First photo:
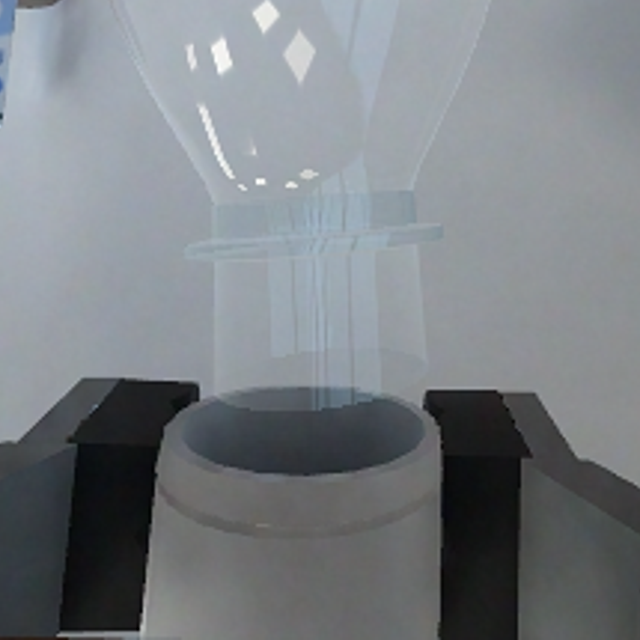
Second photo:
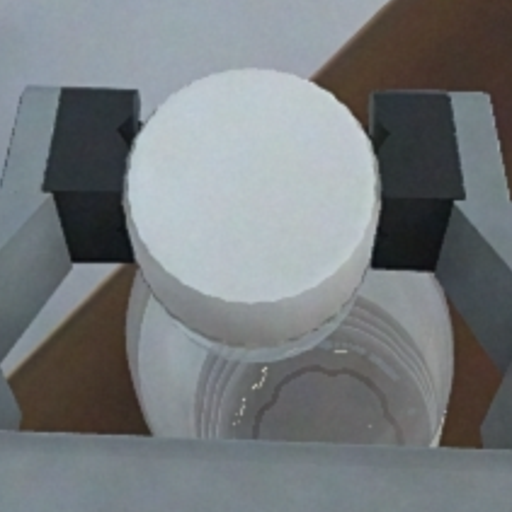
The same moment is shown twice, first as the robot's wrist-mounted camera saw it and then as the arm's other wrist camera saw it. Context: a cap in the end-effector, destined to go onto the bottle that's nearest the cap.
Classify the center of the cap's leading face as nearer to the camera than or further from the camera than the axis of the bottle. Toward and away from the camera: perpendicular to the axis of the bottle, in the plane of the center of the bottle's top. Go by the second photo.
Nearer

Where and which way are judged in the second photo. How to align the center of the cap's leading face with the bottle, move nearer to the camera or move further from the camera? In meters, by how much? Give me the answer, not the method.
Further, 0.0045 m

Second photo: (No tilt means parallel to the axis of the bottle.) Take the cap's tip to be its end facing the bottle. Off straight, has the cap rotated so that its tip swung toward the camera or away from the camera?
Away from the camera

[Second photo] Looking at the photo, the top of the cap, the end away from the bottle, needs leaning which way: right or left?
left
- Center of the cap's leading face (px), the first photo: (305, 422)
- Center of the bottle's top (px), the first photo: (317, 249)
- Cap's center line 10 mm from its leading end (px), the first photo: (299, 527)
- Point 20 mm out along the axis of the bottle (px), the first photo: (325, 425)
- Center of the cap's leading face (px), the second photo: (252, 228)
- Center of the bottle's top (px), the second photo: (254, 243)
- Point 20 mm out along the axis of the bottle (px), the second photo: (237, 194)
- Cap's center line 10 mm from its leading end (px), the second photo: (251, 201)
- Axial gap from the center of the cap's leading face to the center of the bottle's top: 0.0183 m
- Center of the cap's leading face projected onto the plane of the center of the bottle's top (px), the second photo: (267, 270)
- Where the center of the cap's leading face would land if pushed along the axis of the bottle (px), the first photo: (299, 253)
